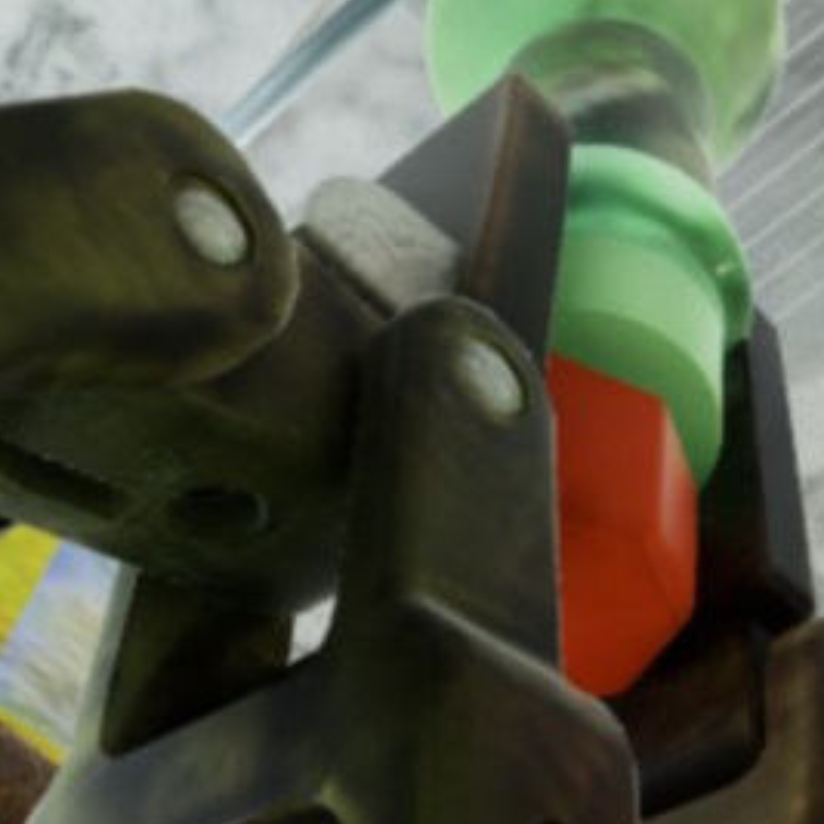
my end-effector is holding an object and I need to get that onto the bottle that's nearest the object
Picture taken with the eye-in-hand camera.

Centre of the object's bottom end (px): [533, 478]
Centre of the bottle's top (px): [576, 435]
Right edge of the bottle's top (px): [723, 447]
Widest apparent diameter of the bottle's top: 293 px
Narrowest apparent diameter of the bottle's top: 234 px
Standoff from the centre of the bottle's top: 1.5 mm
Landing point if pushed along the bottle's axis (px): [535, 467]
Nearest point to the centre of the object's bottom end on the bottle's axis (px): [575, 447]
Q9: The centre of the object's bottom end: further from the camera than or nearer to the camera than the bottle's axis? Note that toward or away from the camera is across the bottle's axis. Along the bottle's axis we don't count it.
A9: Further
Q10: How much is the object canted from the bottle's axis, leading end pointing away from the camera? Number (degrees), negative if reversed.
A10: -6
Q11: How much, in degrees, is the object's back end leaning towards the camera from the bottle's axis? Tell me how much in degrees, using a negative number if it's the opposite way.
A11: -6
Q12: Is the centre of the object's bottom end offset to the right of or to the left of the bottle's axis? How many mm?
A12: Left, 2.8 mm
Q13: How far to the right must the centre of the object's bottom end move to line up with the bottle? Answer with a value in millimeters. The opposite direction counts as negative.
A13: 2.8
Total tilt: 6°
